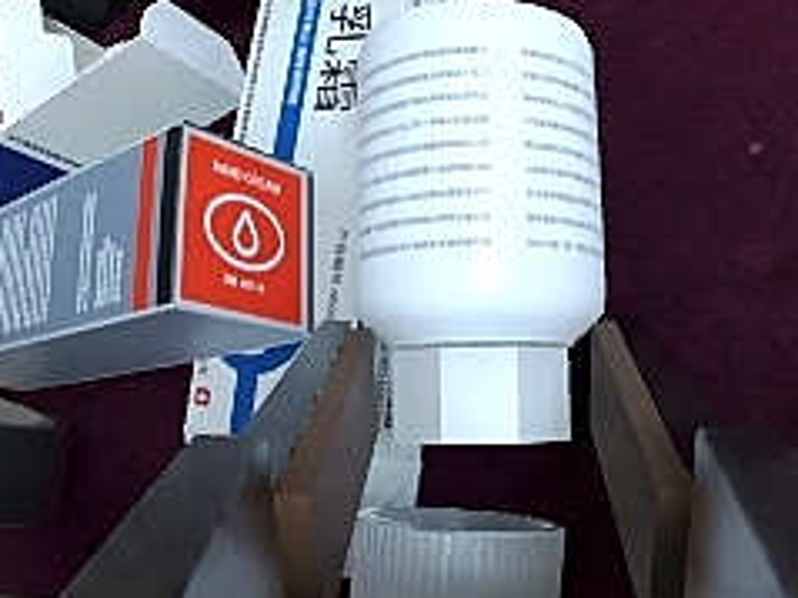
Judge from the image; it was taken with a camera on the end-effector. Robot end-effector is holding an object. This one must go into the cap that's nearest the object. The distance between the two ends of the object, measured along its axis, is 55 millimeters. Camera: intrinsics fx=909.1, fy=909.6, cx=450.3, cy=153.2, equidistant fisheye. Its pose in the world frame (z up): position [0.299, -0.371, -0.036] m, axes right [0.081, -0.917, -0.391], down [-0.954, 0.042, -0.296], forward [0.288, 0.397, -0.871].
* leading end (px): (481, 441)
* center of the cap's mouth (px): (461, 519)
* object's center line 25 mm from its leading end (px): (479, 253)
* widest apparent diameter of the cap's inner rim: 180 px
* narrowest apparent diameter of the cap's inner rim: 19 px
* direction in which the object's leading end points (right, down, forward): [0.01, 0.96, -0.28]
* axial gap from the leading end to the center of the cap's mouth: 11.6 mm
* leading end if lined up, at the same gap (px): (467, 438)
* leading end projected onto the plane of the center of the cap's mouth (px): (474, 527)
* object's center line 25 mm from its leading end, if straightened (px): (495, 254)
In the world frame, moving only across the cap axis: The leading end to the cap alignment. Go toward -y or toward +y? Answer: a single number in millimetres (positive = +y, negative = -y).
5.3
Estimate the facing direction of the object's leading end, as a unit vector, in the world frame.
[-1.00, -0.08, -0.04]
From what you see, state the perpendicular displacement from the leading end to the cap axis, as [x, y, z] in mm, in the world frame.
[0.0, 5.3, -8.4]
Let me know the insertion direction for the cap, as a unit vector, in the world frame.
[-1.00, 0.00, 0.00]
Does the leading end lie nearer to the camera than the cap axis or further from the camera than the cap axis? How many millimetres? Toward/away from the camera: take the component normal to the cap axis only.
Hard to tell from this view: somewhere between 18.0 mm nearer and 1.0 mm further. A closer look or another angle would help.
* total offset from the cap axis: 9.9 mm
